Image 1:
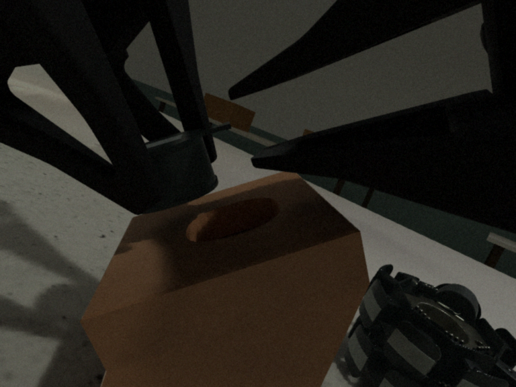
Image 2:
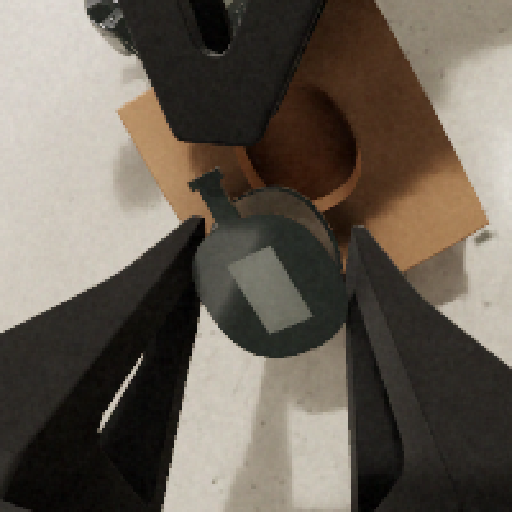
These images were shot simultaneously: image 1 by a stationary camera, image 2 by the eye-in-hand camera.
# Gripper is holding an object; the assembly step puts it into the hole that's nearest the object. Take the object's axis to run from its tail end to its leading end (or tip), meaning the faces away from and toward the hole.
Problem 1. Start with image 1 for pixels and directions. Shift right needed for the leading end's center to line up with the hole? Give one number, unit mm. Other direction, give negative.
16.4

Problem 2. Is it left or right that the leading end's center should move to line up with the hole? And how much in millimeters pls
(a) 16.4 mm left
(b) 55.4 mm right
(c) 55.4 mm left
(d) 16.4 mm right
d

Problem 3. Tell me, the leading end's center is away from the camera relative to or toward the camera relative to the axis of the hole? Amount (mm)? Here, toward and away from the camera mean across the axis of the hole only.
away, 16.6 mm

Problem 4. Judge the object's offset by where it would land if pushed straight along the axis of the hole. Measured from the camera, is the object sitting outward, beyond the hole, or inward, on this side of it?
Outward
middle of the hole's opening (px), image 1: (232, 217)
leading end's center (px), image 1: (176, 194)
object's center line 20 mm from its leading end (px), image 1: (157, 144)
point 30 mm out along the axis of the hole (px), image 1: (206, 135)
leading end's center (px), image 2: (277, 252)
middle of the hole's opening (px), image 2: (296, 151)
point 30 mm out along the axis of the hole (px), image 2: (289, 183)
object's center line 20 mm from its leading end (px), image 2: (270, 291)
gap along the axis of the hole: 9.9 mm
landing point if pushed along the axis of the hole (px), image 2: (280, 237)
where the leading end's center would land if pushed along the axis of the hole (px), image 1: (185, 217)

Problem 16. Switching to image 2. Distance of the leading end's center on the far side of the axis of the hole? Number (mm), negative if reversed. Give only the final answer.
23.4

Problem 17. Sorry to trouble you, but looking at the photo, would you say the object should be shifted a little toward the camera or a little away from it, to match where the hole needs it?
toward
